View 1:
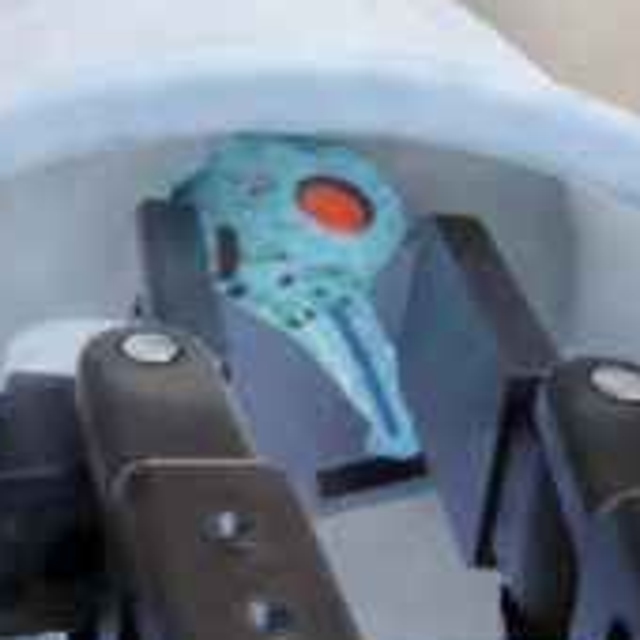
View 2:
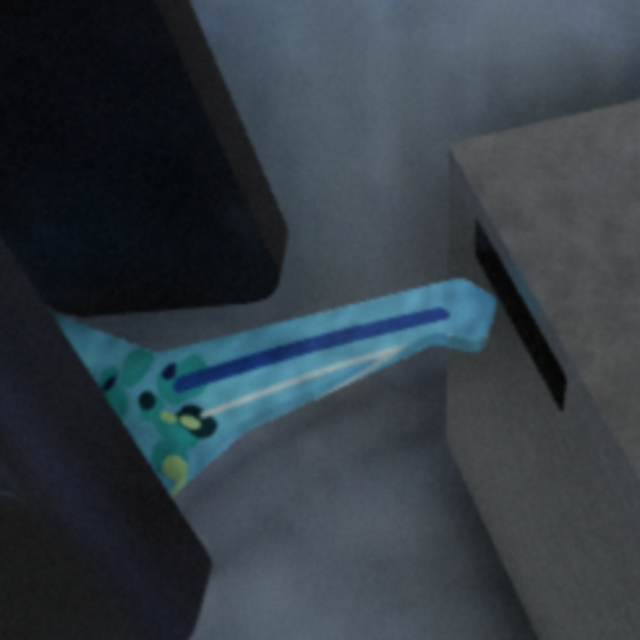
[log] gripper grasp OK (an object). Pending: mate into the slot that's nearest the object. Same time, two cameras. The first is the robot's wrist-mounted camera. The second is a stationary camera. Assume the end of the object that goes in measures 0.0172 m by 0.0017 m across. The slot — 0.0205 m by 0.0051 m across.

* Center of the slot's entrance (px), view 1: [396, 467]
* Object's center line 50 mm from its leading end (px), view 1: [249, 171]
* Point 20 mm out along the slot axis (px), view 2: [299, 373]
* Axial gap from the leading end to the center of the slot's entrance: 1.4 mm
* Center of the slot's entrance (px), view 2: [517, 311]
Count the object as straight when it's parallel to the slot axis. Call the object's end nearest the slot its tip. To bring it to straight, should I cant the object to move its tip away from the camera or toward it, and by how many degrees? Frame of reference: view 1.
Tip toward the camera, 4°
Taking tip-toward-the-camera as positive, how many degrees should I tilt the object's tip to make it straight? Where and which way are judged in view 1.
4 degrees
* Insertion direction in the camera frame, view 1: [0.36, 0.79, 0.49]
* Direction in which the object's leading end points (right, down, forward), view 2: [0.86, -0.30, 0.42]
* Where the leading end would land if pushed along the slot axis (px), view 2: [507, 295]
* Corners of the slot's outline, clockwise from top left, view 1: [315, 472], [474, 433], [481, 462], [319, 501]
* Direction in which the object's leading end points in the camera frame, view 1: [0.46, 0.71, 0.53]
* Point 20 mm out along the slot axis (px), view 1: [353, 352]
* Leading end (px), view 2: [493, 299]
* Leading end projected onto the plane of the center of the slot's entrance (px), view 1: [414, 461]
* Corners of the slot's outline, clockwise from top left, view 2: [475, 215], [567, 378], [562, 414], [474, 253]
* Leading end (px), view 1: [411, 453]
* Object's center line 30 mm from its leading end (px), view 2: [163, 405]
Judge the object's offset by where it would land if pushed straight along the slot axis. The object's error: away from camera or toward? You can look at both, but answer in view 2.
Away from the camera.
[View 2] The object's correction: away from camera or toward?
Toward the camera.
